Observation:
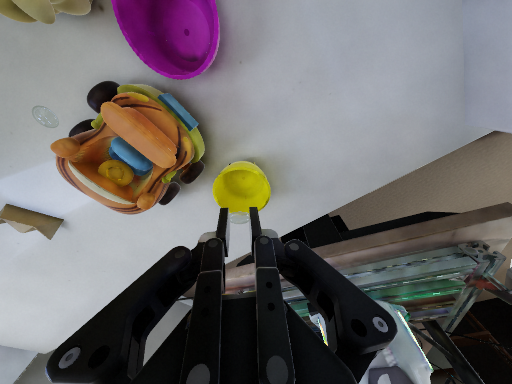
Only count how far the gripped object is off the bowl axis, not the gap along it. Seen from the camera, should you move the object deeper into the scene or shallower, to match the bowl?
Shallower

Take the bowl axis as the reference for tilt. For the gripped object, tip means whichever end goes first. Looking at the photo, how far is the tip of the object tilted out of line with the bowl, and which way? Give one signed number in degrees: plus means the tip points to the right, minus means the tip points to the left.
-8°

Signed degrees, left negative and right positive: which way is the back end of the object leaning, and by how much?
+8°

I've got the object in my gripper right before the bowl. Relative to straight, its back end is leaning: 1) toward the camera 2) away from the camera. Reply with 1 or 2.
2

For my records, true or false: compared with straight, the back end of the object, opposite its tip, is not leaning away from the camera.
False
